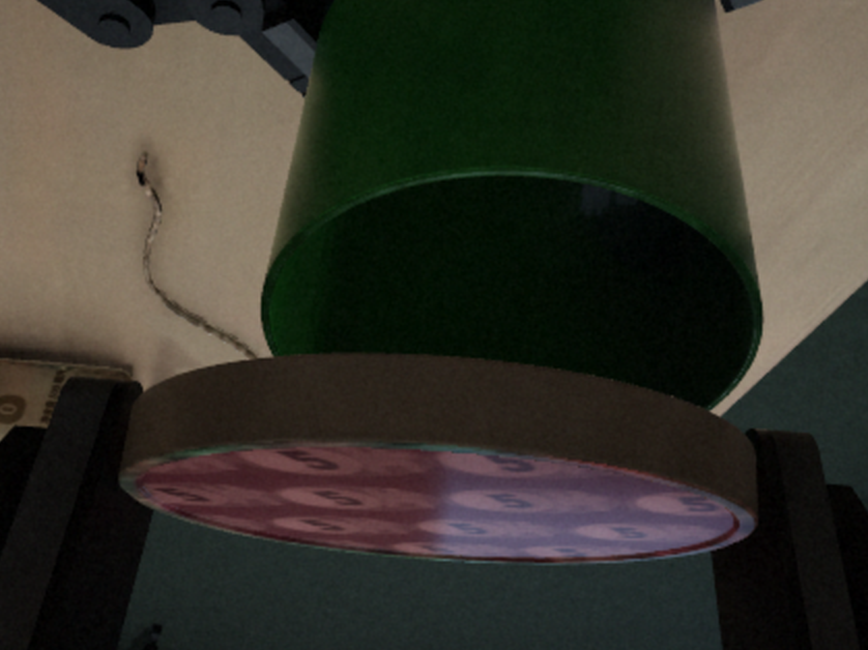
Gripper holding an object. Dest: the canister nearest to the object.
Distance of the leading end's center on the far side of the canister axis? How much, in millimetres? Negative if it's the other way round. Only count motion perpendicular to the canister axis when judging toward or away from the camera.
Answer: -5.6
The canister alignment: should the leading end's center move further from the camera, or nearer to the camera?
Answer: further
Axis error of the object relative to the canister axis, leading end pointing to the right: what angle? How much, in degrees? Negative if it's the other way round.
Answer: 2
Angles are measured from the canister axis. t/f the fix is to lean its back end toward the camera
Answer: true
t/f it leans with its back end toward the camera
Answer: false
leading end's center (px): [448, 452]
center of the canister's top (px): [512, 348]
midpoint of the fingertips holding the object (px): [449, 441]
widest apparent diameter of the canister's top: 506 px
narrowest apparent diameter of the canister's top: 292 px
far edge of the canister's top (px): [502, 465]
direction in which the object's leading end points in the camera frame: [0.05, -0.93, 0.36]
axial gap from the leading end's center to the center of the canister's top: 19.1 mm
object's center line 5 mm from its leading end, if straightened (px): [446, 490]
